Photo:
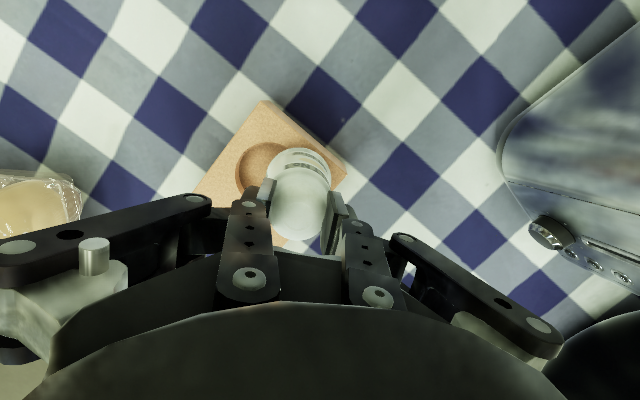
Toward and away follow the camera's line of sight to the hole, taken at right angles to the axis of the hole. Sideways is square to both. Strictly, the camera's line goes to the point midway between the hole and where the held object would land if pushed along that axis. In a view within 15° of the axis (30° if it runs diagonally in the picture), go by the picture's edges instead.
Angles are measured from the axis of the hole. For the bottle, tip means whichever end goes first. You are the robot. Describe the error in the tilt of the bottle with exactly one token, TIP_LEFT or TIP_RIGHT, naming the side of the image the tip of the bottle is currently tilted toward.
TIP_LEFT

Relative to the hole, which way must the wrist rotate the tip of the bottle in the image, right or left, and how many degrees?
Right, 3.7 degrees

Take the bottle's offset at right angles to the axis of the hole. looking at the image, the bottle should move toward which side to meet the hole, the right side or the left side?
the left side

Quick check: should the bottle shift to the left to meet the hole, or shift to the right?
It should shift to the left.

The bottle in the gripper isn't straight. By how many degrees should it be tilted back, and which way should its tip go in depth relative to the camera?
2.4°, tip toward the camera
